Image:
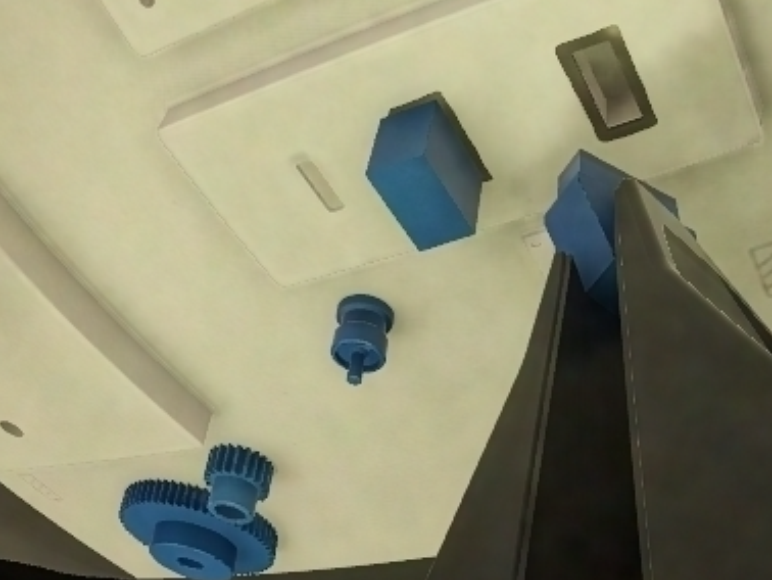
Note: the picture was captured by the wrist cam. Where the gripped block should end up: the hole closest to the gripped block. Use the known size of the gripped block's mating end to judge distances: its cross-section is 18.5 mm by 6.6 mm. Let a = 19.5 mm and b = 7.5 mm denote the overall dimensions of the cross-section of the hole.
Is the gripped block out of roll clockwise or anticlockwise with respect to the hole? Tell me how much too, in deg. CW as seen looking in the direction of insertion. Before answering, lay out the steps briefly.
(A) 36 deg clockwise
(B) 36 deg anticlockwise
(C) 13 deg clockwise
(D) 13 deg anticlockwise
Across its leading end, its midline runs from (568, 162) to (664, 213)
Matched to the hole, that would run from (596, 143) to (637, 231)
So it's rolled about 36° anticlockwise
Answer: B
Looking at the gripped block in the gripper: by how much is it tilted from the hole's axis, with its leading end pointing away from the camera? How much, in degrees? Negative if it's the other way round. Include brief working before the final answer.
Leading end at (617, 188)
10 mm back along its center line: (620, 225)
If it were straight, that would be at (622, 232)
The difference has a component of 6.4 px nearer to the camera
At about 4.73 px/mm, that's 6.4 / 4.73 = 1.4 mm
Its rear end leans asin(1.4 / 10) = 8° that way, so its leading end points further from the camera
Answer: 8
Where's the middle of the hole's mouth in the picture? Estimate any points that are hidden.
(608, 87)
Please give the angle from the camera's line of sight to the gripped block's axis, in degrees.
34 deg
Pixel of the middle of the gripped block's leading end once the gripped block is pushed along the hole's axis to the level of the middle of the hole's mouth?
(607, 86)
